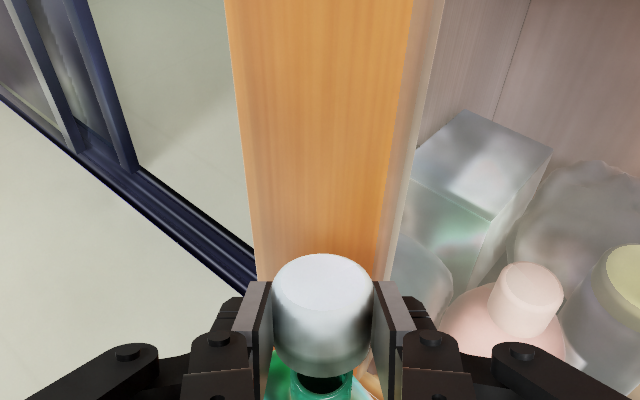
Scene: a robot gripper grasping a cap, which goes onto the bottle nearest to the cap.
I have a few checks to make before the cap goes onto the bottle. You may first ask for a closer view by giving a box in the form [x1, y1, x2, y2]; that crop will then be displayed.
[230, 190, 440, 400]
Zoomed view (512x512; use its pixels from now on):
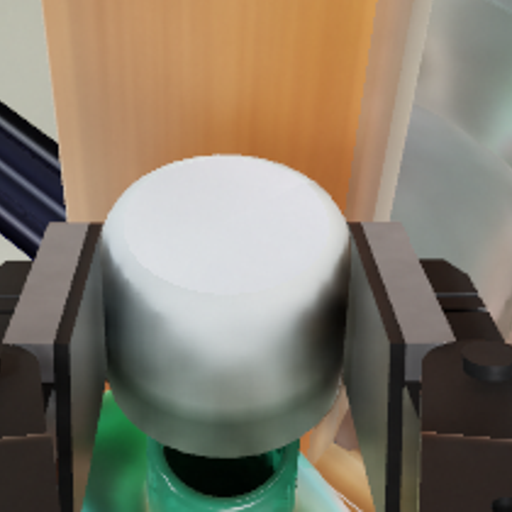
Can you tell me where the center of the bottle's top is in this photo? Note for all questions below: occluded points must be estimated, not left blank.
(223,436)
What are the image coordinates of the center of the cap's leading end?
(224,361)
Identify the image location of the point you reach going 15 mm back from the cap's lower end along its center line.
(225,276)
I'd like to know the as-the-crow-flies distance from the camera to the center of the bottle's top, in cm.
18.6 cm
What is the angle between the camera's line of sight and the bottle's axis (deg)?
26
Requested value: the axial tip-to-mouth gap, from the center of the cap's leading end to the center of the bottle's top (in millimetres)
21
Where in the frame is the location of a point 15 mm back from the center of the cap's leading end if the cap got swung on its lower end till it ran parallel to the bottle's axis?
(226,299)
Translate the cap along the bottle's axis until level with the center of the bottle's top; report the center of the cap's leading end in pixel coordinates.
(221,435)
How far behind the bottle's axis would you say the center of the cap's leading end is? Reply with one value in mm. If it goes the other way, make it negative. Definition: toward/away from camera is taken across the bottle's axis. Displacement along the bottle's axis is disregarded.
0
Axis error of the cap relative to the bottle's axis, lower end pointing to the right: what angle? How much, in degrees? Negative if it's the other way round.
1
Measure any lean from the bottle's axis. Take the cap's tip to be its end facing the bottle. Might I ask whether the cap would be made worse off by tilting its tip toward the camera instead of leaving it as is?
Yes
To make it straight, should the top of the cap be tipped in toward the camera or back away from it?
It should be tipped 14 degrees in toward the camera.
